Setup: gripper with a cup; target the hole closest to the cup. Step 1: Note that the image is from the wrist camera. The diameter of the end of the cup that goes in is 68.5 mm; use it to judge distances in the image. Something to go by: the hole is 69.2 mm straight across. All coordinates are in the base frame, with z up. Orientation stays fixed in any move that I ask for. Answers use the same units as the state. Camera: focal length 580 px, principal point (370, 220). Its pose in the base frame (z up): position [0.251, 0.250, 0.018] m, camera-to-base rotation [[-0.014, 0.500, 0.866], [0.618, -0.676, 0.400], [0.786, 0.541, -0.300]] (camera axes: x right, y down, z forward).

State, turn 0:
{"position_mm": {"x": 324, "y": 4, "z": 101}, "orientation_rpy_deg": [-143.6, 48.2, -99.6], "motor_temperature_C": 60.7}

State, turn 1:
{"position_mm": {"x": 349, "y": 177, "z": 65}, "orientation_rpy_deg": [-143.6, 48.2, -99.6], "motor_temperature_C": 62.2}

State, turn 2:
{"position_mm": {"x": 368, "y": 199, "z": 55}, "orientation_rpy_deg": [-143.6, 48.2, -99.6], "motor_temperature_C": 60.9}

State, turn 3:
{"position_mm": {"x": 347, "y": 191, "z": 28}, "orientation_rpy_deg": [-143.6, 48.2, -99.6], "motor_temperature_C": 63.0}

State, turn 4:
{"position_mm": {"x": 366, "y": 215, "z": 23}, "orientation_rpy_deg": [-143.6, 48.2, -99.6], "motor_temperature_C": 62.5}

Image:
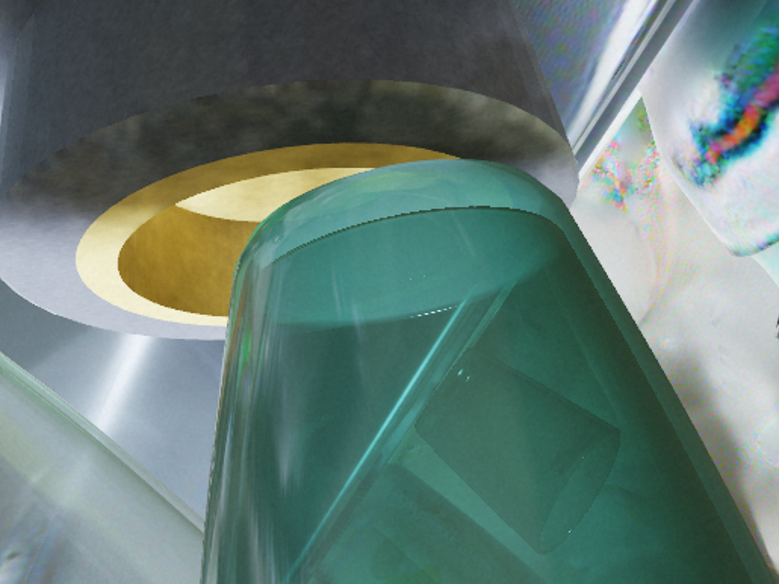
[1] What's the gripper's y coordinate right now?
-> 215
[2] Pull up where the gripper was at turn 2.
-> {"x": 368, "y": 199, "z": 55}
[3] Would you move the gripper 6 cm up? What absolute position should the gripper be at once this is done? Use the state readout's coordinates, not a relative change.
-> {"x": 366, "y": 215, "z": 83}
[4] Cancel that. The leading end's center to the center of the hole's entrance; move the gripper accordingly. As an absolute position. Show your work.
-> Now at {"x": 366, "y": 215, "z": 23}
Move by {"x": 8, "y": -12, "z": -13}
x: 366 + 8 = 374
y: 215 - 12 = 203
z: 23 - 13 = 10
Final answer: {"x": 374, "y": 203, "z": 10}
